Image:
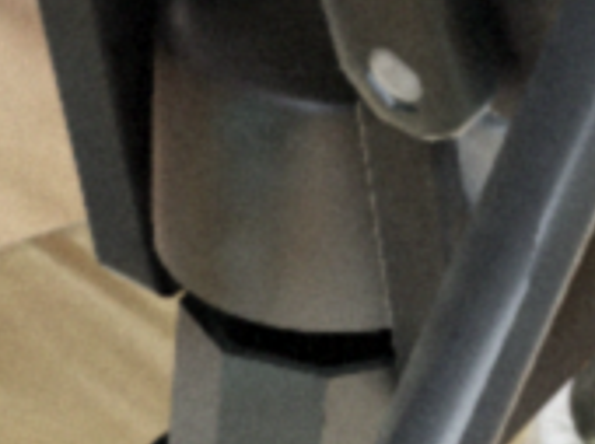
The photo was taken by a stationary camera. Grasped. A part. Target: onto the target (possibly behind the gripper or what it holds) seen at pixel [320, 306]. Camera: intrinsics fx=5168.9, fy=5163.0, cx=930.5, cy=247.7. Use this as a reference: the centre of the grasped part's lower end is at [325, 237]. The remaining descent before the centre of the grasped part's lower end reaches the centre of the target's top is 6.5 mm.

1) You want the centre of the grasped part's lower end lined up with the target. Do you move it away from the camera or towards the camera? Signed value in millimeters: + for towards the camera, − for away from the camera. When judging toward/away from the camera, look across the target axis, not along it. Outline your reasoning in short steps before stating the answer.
Leading end at [325, 237], target at [320, 306]
Gap along the axis ≈ 6.5 mm
Pushed straight on, it lands at [319, 310]
Its miss has a component of 4.0 px towards the camera
Scale that way ≈ 6.47 px/mm
Offset = 4.0 / 6.47 = 0.6 mm
Answer: -0.6

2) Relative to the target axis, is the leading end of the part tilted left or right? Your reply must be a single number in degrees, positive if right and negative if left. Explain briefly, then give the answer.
Leading end at [325, 237]
10 mm back along its center line: [332, 125]
If it were straight, that would be at [335, 121]
The difference has a component of 3.1 px left
At about 13.42 px/mm, that's 3.1 / 13.42 = 0.2 mm
Its rear end leans asin(0.2 / 10) = 1° that way, so its leading end points right
Answer: 1

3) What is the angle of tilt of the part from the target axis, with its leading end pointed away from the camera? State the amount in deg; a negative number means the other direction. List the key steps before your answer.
Leading end at [325, 237]
10 mm back along its center line: [332, 125]
If it were straight, that would be at [335, 121]
The difference has a component of 4.4 px towards the camera
At about 6.2 px/mm, that's 4.4 / 6.2 = 0.7 mm
Its rear end leans asin(0.7 / 10) = 4° that way, so its leading end points away from the camera
Answer: 4

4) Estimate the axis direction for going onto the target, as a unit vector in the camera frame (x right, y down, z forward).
[-0.13, 0.87, 0.47]

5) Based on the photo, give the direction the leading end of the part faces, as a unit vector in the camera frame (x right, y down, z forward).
[-0.11, 0.84, 0.54]

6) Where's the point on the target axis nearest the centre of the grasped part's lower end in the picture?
[326, 233]
